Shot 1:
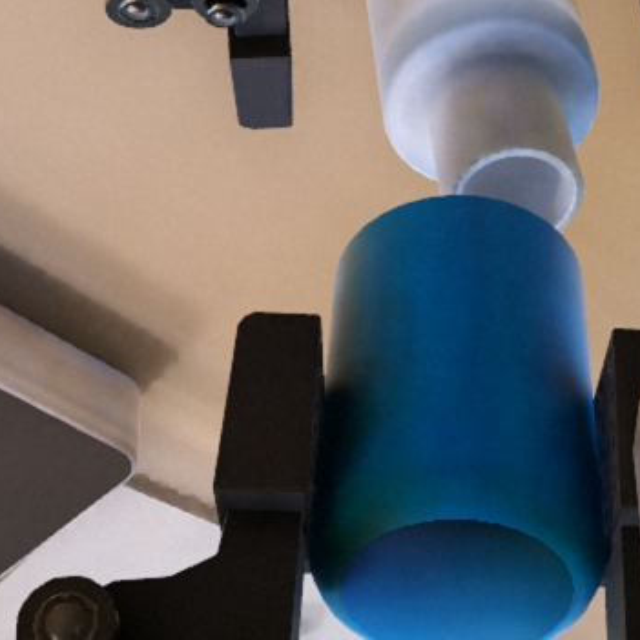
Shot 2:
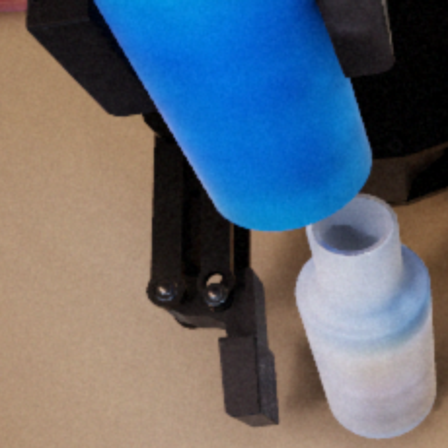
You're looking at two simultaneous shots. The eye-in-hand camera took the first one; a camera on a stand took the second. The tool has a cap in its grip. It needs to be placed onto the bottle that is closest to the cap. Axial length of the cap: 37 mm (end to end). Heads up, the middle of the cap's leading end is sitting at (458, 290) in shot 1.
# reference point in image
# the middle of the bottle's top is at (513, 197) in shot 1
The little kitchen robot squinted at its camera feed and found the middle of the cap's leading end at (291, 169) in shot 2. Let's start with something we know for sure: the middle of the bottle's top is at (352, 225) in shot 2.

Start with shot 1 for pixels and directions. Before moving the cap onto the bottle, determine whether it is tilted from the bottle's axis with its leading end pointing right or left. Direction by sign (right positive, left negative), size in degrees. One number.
7
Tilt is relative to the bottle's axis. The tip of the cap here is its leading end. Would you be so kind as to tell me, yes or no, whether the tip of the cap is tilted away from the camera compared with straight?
Yes
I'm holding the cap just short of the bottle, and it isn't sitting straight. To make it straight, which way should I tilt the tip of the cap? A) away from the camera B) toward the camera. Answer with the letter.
B
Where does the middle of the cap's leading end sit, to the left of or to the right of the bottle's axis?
Left
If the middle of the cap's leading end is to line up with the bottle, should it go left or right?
Right
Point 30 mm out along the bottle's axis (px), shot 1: (560, 400)
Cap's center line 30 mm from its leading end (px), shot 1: (457, 522)
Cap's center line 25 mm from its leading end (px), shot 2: (226, 21)
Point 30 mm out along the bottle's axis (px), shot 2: (325, 75)
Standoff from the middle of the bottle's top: 13.8 mm
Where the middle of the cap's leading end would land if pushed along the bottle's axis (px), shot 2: (306, 230)
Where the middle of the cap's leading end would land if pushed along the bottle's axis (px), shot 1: (443, 203)
